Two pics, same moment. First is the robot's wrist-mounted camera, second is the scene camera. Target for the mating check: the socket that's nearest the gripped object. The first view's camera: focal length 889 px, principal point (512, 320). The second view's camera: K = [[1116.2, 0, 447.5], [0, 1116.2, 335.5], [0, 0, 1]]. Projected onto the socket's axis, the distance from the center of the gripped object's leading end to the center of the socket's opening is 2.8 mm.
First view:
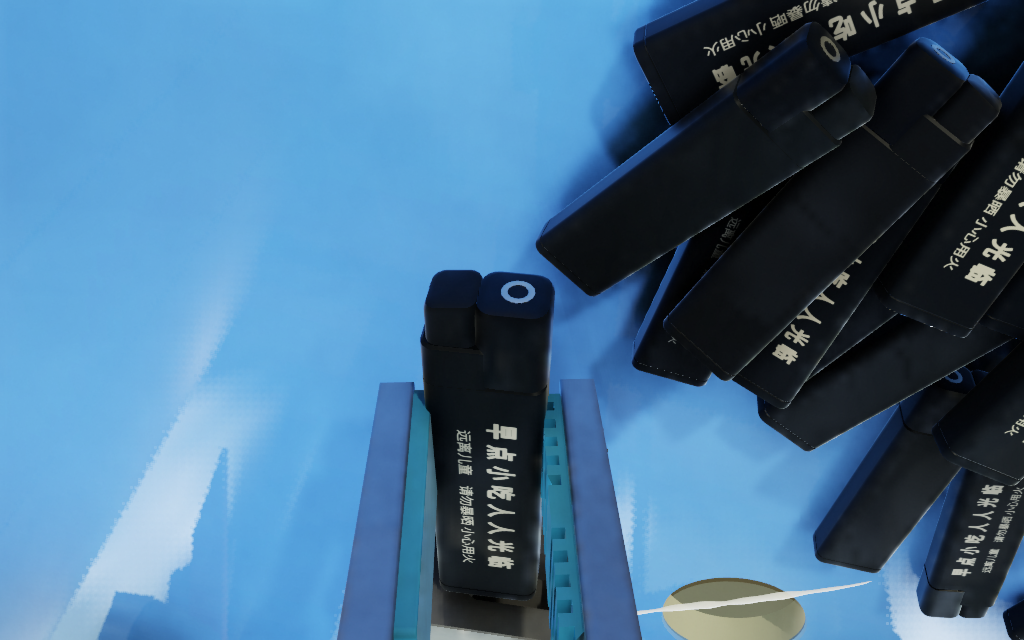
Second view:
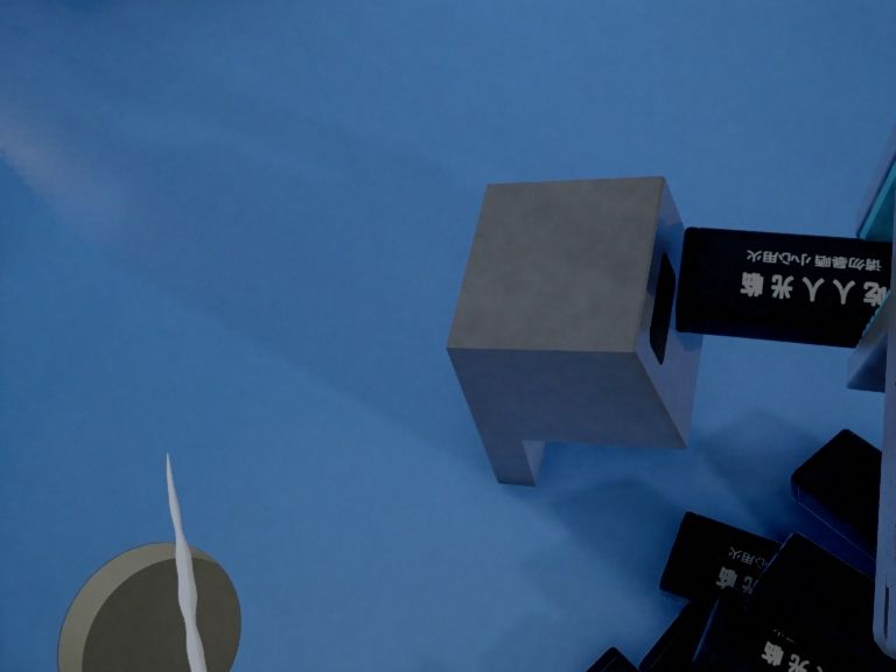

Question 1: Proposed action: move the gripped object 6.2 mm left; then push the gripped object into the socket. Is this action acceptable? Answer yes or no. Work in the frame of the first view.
No. That move goes the wrong way. Swing the gripped object's tail end 12° toward the camera, pivoting on its leading end. Move the gripped object 6.2 mm right. Then slide it straight in.
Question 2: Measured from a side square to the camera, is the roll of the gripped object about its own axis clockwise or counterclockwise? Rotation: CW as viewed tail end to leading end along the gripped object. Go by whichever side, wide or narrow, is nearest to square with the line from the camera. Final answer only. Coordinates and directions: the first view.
clockwise
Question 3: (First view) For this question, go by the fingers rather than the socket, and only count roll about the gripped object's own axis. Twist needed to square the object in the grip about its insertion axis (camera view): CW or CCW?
CCW
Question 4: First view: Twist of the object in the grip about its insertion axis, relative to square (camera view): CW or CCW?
CW
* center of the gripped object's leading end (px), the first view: (489, 575)
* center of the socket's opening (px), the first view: (519, 577)
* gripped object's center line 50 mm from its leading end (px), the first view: (488, 415)
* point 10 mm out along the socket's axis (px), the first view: (519, 560)
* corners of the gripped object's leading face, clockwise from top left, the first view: (447, 547), (540, 558), (534, 604), (437, 592)
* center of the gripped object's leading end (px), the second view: (679, 278)
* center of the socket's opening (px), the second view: (663, 308)
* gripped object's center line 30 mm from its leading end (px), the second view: (838, 291)
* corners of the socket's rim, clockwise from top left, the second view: (663, 247), (676, 278), (662, 369), (647, 341)
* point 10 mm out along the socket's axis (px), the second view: (713, 308)
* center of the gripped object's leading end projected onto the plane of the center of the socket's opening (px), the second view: (665, 278)
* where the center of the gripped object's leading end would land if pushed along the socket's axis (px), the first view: (490, 579)
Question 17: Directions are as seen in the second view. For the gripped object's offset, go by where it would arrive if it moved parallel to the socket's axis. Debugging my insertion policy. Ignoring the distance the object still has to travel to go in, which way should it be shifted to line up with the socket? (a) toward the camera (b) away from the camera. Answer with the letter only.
a
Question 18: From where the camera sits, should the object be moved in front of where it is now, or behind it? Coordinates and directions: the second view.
in front
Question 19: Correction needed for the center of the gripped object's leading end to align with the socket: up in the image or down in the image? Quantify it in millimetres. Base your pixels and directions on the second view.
down, 5.9 mm
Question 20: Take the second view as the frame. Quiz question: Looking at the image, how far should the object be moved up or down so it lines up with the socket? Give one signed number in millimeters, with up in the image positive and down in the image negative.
-5.9 mm
